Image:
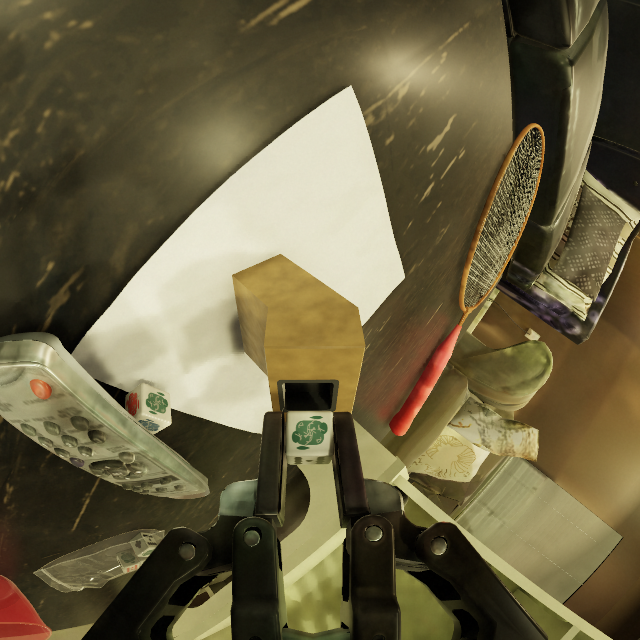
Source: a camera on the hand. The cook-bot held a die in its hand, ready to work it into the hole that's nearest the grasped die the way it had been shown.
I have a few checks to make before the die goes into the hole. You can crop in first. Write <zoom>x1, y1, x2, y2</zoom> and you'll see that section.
<zoom>250, 340, 400, 490</zoom>
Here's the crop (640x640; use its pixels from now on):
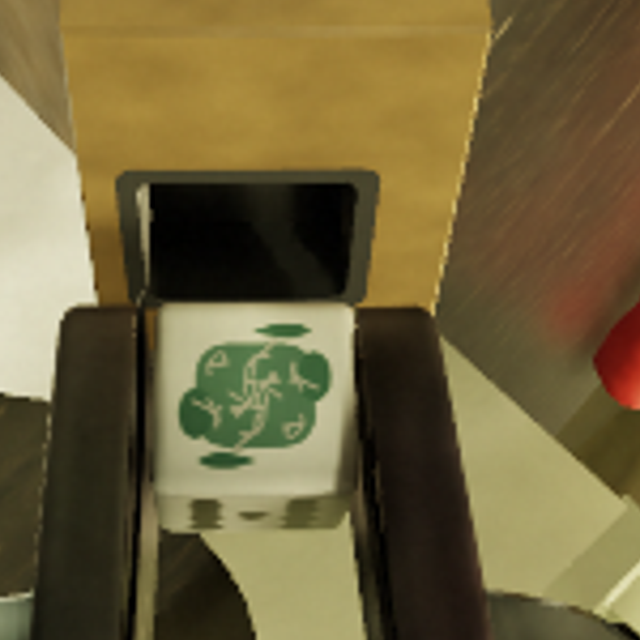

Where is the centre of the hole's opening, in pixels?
(247, 244)

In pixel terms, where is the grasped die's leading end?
(252, 331)

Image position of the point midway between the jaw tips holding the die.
(250, 360)

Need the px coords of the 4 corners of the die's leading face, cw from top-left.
(154, 297), (356, 297), (338, 359), (159, 360)

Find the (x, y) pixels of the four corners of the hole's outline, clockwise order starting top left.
(136, 182), (359, 181), (345, 297), (147, 299)

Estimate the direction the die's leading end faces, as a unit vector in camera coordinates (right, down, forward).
[-0.03, -0.81, 0.59]

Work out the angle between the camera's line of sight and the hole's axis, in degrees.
56.0°

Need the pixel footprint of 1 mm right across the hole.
10.7

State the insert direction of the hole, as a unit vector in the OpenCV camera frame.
[-0.04, -0.68, 0.73]

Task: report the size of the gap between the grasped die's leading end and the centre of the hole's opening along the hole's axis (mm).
13 mm

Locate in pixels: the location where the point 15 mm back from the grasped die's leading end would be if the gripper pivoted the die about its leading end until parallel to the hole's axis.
(256, 492)

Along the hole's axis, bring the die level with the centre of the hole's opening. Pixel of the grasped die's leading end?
(249, 207)

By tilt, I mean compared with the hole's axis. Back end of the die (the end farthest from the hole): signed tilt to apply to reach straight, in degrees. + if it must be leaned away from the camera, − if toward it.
-11.1°

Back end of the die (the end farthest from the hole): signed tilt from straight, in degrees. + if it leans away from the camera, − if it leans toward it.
11.1°

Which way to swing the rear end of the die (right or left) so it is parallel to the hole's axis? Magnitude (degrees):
Right, 0.2°

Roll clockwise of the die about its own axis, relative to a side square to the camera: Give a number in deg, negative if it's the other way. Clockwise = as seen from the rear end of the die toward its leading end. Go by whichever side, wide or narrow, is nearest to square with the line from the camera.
2.3

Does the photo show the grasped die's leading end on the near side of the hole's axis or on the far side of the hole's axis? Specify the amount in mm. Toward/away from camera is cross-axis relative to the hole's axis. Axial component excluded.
Near side, 6 mm

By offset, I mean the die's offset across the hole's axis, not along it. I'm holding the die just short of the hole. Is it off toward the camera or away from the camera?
It's off toward the camera.
